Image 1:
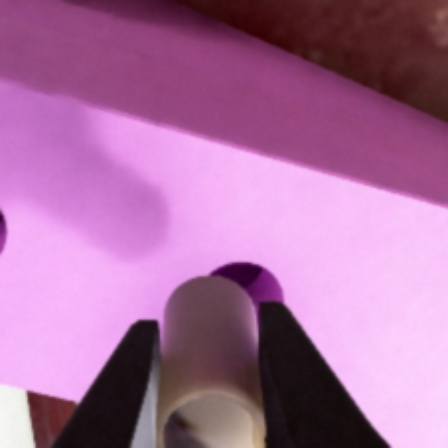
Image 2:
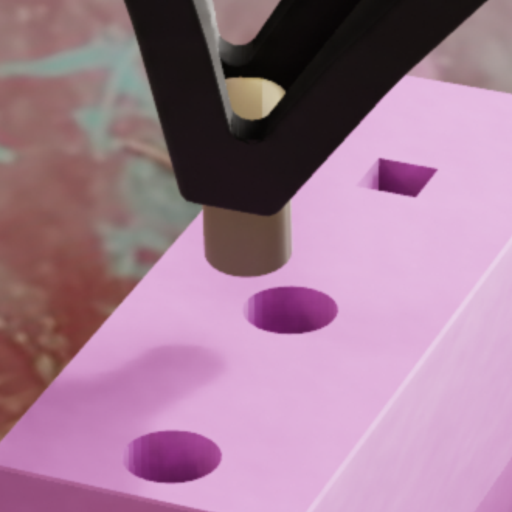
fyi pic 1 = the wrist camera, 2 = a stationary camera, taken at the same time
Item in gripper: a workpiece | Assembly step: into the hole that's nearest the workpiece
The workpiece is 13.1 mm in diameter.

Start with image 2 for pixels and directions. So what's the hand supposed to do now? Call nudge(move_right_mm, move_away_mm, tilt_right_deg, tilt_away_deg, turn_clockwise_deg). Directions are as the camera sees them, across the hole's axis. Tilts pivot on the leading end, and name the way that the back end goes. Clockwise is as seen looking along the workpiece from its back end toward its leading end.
nudge(6.2, 5.9, 1, 6, 0)

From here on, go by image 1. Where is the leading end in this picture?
(209, 316)

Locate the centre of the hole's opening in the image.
(239, 303)

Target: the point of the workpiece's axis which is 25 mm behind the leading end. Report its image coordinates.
(210, 428)

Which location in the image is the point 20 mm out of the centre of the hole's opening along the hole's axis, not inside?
(260, 377)

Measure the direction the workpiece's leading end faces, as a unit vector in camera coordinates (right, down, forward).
[0.02, -0.23, 0.97]

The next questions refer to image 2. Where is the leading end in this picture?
(248, 252)

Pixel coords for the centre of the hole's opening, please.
(290, 309)

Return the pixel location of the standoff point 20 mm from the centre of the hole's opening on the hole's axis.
(289, 194)

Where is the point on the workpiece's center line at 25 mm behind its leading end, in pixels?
(243, 113)

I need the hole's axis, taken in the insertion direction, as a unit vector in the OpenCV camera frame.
[0.03, 0.87, 0.49]

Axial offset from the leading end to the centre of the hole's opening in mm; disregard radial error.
13.4 mm

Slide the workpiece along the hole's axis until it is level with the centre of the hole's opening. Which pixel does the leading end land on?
(249, 329)

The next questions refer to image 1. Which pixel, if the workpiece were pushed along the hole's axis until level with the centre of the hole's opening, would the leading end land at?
(199, 272)
